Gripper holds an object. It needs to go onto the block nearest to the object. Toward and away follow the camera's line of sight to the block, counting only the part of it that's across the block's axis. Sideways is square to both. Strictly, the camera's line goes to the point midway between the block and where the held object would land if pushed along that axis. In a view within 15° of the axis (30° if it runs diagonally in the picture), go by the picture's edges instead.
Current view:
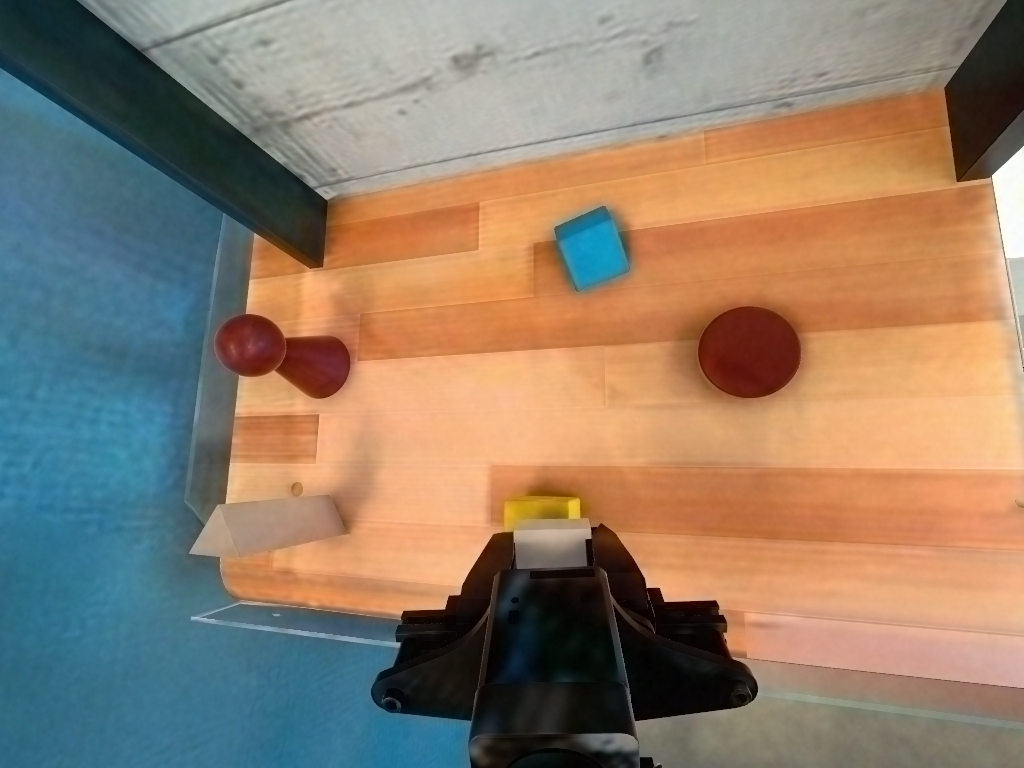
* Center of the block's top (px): (535, 534)
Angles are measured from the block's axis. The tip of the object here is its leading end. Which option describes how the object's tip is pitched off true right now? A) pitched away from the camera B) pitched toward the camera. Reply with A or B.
A
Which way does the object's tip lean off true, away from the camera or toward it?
Away
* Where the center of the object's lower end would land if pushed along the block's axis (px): (559, 550)
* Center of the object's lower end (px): (553, 555)
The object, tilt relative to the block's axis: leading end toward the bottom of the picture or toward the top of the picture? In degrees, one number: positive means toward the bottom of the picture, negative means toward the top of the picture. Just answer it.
-15
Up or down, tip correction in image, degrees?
Down 15°
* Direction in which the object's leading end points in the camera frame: [0.08, 0.00, 1.00]
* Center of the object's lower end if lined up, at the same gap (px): (527, 538)
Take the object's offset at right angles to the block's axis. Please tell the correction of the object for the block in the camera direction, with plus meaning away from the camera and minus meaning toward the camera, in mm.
+6 mm
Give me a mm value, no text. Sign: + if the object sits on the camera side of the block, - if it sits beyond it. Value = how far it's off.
6
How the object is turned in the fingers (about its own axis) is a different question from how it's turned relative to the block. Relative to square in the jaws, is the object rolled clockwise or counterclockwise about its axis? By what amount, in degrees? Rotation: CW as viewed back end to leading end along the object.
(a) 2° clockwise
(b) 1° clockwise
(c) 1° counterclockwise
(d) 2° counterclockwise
a
